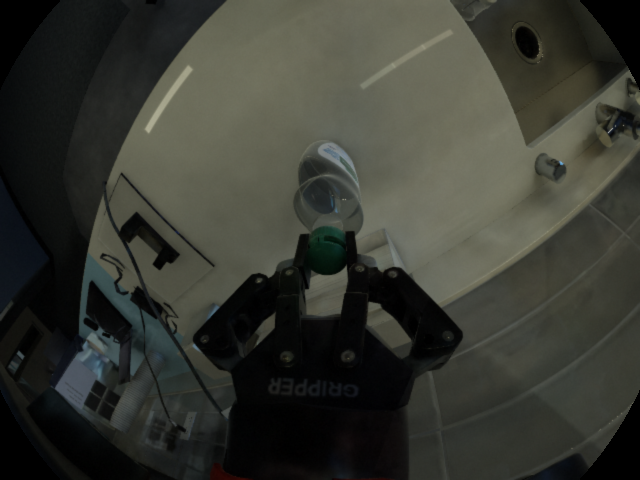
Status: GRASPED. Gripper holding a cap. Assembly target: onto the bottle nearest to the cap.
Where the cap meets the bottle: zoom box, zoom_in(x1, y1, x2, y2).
zoom_in(290, 180, 390, 280)
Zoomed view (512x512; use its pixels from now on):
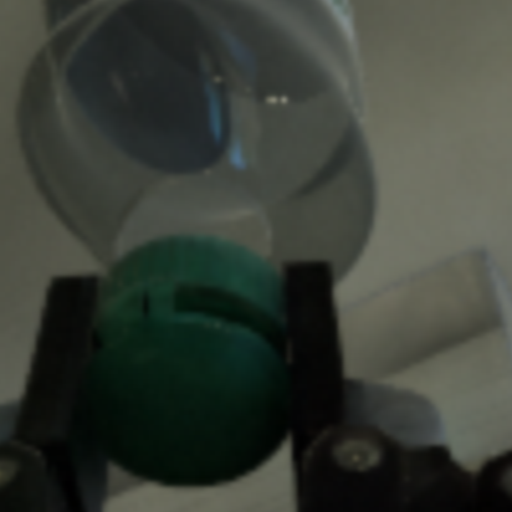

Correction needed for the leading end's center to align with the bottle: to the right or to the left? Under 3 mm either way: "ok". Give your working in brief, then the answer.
Leading end at x=193, y=321, bottle at x=194, y=241
Gap along the axis ≈ 13.7 mm
Pushed straight on, it lands at x=196, y=272
Its miss has a component of 3.5 px to the right
Scale that way ≈ 6.54 px/mm
Offset = 3.5 / 6.54 = 0.5 mm
Answer: ok

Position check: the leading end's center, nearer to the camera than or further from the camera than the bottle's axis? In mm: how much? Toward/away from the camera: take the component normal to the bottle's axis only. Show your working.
Leading end at x=193, y=321, bottle at x=194, y=241
Gap along the axis ≈ 13.7 mm
Pushed straight on, it lands at x=196, y=272
Its miss has a component of 31.1 px further from the camera
Scale that way ≈ 5.63 px/mm
Offset = 31.1 / 5.63 = 5.5 mm
Answer: Further, 5.5 mm
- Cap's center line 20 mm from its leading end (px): x=187, y=407
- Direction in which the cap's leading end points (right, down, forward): [0.06, -0.55, 0.83]
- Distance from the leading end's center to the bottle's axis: 5.5 mm
